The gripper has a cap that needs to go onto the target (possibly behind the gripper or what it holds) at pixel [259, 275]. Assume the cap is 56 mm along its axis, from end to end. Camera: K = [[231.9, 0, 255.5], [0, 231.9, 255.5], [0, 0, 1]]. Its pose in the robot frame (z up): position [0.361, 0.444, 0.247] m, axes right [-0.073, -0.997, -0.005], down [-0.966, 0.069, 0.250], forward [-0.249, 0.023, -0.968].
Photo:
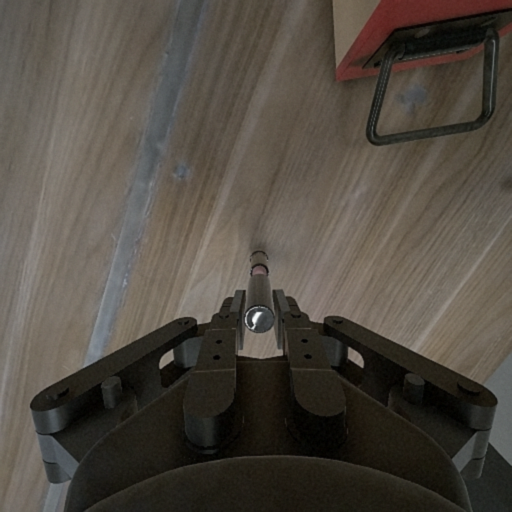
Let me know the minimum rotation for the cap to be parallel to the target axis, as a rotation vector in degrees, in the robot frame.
[1, -1, 0]

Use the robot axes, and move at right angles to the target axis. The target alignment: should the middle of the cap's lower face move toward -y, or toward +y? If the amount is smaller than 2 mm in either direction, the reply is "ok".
ok

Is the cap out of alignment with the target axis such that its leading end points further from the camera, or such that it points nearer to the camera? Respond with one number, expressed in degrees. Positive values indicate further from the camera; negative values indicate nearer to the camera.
1

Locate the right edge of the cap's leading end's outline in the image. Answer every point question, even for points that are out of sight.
(271, 284)

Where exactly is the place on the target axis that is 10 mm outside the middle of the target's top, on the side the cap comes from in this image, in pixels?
(259, 279)

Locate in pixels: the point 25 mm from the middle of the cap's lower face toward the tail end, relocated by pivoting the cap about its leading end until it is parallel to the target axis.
(259, 297)

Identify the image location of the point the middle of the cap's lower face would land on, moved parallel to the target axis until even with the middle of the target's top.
(259, 283)

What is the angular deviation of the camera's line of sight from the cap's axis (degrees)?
21 degrees

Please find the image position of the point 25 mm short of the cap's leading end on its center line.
(259, 297)

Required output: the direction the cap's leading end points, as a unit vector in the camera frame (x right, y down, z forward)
[0.02, -0.24, 0.97]

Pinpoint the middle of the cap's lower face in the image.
(259, 284)

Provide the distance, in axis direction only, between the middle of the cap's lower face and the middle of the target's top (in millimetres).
2 mm

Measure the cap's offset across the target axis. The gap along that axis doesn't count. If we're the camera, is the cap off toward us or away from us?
away from us

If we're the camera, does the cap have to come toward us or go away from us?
toward us

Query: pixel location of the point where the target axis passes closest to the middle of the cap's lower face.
(259, 276)
